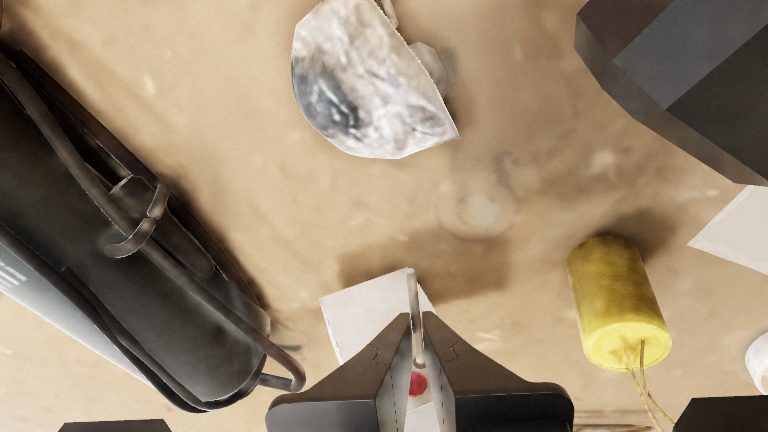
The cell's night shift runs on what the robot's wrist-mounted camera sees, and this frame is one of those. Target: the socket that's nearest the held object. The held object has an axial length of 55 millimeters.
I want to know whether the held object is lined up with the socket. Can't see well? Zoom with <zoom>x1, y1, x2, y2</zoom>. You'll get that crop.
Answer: <zoom>360, 280, 490, 410</zoom>
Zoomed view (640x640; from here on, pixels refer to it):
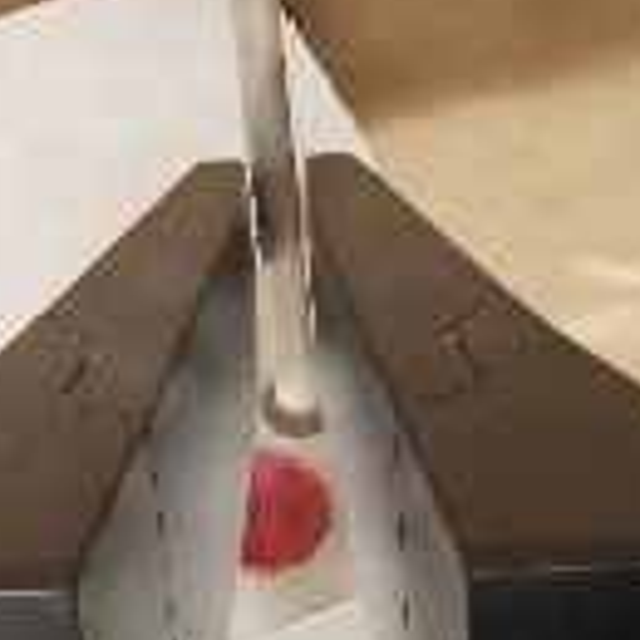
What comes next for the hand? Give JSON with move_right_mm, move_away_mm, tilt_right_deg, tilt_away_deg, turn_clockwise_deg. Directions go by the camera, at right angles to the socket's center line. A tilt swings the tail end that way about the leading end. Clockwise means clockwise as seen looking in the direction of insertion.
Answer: {"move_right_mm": -4.5, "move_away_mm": 1.6, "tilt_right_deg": 0, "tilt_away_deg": -1, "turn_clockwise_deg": 0}
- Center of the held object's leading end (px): [300, 416]
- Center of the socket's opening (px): [260, 511]
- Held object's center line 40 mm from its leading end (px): [264, 97]
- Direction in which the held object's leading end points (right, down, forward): [0.11, 0.79, 0.60]
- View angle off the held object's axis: 36°
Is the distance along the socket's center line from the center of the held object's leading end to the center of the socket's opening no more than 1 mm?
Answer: No
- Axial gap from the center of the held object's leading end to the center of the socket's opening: 15.8 mm
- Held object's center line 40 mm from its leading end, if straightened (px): [264, 101]
